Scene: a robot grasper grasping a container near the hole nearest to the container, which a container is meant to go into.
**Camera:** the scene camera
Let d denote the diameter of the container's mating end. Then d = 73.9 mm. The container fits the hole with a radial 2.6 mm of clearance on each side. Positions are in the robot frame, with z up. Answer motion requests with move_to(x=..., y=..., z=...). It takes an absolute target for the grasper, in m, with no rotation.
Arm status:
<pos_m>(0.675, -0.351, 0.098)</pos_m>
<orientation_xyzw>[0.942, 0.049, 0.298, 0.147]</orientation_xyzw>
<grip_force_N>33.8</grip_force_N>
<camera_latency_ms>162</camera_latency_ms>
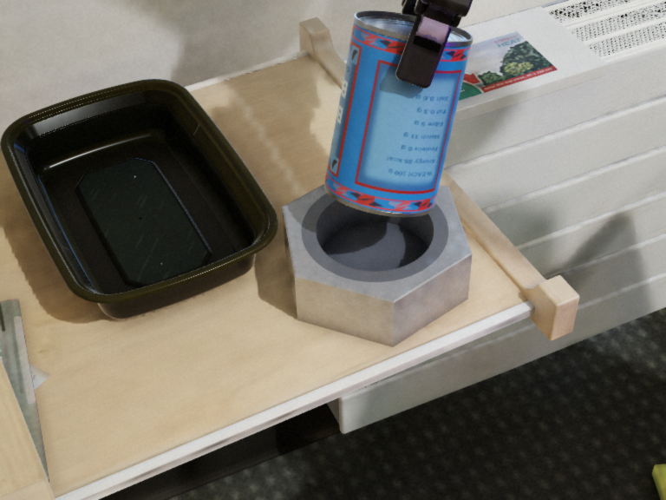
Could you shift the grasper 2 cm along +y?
move_to(x=0.675, y=-0.331, z=0.098)
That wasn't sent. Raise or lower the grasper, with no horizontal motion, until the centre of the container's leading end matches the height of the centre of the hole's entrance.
move_to(x=0.675, y=-0.351, z=0.072)
